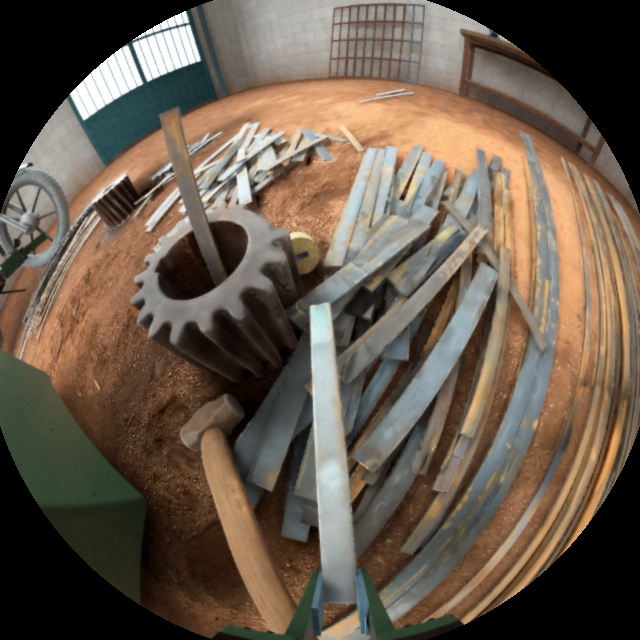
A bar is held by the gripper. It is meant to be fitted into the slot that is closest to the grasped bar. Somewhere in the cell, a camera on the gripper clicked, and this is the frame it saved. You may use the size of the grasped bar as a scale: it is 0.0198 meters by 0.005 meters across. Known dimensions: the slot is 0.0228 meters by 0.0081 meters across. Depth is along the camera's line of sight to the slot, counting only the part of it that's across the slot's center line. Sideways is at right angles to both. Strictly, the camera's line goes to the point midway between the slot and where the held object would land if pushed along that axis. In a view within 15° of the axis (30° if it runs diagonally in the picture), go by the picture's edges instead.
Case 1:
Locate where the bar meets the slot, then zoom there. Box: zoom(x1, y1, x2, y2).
zoom(260, 240, 390, 370)
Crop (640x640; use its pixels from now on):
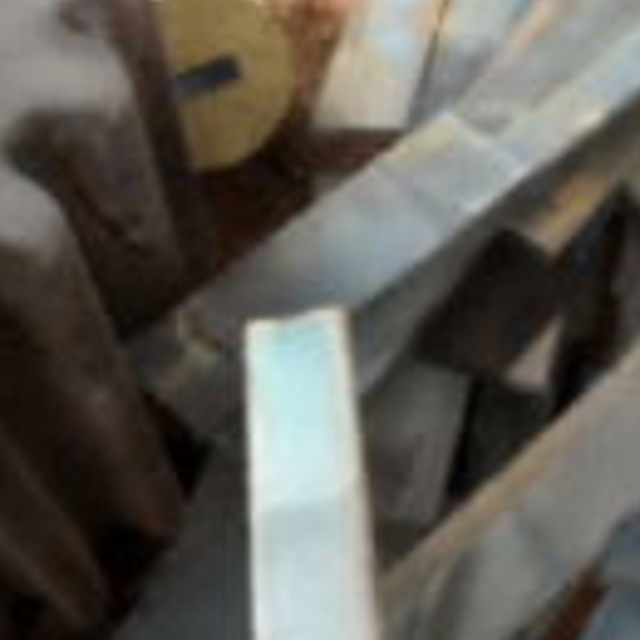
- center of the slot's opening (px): (199, 81)
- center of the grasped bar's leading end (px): (296, 324)
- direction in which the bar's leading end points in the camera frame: [-0.05, -0.74, 0.67]
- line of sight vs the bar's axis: 44 deg
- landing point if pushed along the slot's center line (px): (198, 99)
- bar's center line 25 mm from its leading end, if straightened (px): (327, 397)
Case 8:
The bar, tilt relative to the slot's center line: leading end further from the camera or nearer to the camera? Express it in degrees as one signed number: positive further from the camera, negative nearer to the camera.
-9
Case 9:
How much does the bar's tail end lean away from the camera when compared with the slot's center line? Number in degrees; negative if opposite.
9
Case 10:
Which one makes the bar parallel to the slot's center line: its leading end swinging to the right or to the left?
left
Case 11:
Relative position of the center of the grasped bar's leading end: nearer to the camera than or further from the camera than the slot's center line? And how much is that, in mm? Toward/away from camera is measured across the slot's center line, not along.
5.3 mm further
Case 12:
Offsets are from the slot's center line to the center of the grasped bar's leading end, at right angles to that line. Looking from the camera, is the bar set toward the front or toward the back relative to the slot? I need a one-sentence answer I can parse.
It is set toward the back.
